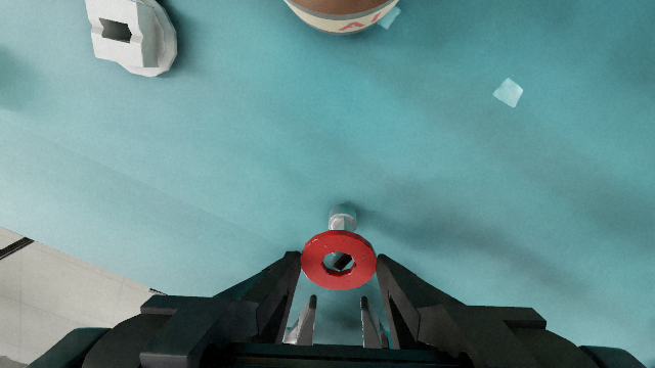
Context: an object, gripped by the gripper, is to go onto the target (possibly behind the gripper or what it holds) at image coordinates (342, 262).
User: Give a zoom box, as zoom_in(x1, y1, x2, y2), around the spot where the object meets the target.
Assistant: zoom_in(290, 190, 400, 300)
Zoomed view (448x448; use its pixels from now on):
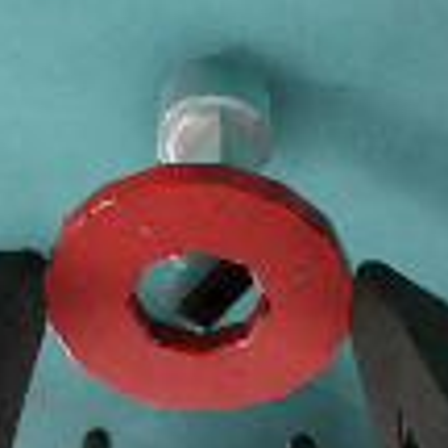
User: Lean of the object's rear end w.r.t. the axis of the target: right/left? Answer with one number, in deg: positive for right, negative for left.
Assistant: 0
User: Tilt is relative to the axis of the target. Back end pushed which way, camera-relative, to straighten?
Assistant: Toward the camera.
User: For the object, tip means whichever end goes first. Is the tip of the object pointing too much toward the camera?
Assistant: Yes
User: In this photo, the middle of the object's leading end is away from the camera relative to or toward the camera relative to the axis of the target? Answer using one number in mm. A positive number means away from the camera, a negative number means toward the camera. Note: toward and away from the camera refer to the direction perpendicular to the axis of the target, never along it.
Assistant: -7
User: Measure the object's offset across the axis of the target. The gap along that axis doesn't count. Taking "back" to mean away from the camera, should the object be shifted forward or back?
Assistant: back
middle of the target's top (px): [214, 295]
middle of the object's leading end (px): [198, 280]
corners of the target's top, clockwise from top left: [220, 255], [261, 280], [208, 333], [167, 309]
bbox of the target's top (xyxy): [167, 255, 261, 333]
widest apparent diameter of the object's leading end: 301 px
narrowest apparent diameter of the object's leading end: 222 px
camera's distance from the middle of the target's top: 16.1 cm
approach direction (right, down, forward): [0.06, -0.42, 0.90]
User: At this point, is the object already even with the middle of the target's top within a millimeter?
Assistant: no
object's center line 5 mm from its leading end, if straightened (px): [197, 305]
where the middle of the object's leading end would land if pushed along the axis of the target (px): [198, 256]
